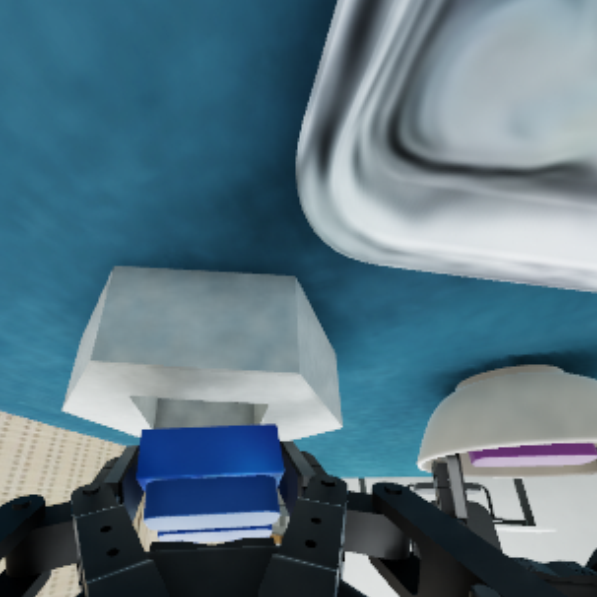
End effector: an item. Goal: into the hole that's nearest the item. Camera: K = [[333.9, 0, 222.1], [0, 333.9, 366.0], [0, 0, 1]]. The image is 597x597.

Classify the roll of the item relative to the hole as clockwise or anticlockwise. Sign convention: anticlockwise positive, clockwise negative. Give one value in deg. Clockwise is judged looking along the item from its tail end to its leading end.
1
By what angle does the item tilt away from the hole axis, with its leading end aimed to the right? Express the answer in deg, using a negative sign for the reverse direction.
-5
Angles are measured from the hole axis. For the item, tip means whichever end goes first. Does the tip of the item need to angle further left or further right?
Further right
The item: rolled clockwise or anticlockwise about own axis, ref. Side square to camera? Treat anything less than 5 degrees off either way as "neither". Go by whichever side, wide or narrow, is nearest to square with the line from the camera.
neither
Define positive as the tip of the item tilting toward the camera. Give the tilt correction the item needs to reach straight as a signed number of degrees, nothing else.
12
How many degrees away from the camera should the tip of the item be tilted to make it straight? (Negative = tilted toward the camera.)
-12°
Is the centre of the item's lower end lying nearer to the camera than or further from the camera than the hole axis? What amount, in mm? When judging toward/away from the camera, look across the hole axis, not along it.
Unclear from this view: probably between 7 mm nearer and 9 mm further. I'd look again from closer, or from another side.
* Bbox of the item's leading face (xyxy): [140, 422, 277, 475]
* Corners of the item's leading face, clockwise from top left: (140, 428), (277, 422), (263, 471), (161, 475)
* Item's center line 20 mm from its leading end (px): (212, 492)
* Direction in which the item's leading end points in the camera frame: [-0.05, -0.80, 0.60]
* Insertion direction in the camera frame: [0.06, -0.90, 0.42]
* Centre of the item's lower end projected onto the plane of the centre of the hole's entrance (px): (213, 421)
